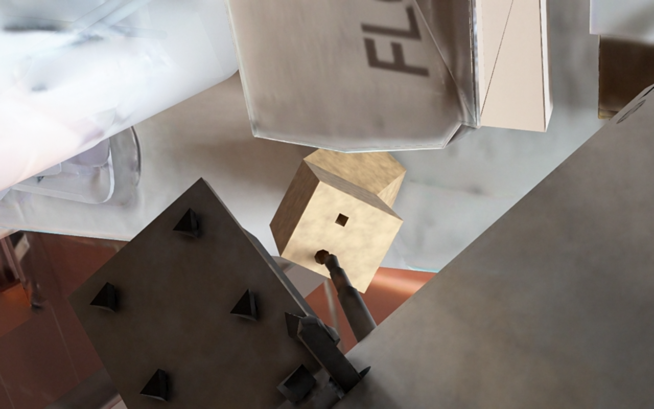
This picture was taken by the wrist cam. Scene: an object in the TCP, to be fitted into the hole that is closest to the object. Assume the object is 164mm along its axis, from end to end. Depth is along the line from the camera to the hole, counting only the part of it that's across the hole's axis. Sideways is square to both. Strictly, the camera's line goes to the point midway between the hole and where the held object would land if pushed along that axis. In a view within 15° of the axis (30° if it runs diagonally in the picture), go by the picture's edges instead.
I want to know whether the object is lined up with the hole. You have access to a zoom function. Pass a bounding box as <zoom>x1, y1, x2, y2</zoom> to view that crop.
<zoom>280, 210, 380, 310</zoom>
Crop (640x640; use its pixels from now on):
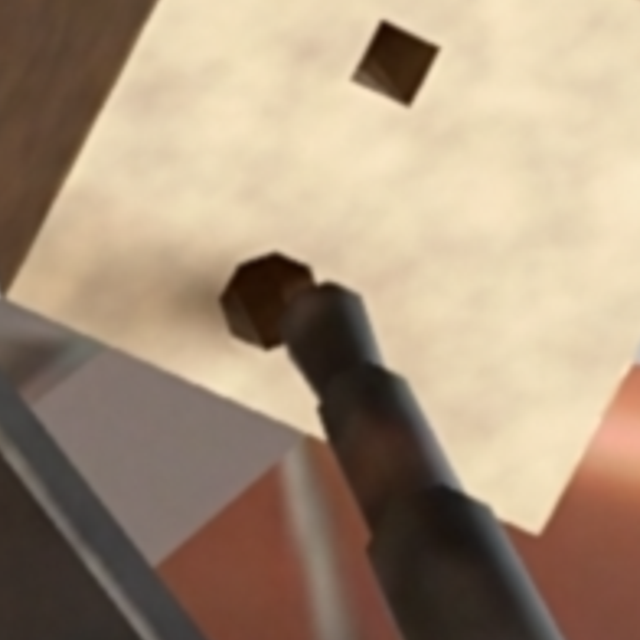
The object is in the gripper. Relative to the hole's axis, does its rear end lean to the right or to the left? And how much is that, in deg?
left, 1 deg
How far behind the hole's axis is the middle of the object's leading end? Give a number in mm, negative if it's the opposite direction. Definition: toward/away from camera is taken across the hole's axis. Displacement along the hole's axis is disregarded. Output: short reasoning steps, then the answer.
Leading end at (322, 321), hole at (270, 301)
Gap along the axis ≈ 4.2 mm
Pushed straight in, it lands at (312, 302)
Its miss has a component of 21.1 px away from the viewer
Scale that way ≈ 12.69 px/mm
Offset = 21.1 / 12.69 = 1.7 mm
=> 1.7
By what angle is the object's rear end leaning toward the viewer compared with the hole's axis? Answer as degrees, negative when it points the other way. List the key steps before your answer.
If it were straight, the object would be seen about 22° from end-on
It's seen about 20° from end-on
Its rear end leans 22 - 20 = 2° toward the viewer, so its leading end points away from the viewer
=> 2
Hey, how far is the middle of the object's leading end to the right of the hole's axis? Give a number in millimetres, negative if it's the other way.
2.6
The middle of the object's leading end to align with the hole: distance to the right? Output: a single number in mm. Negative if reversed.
-2.6
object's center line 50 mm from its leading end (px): (443, 567)
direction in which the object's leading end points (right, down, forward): [-0.15, -0.23, 0.96]
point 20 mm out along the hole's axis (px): (319, 393)
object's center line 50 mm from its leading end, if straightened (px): (466, 581)
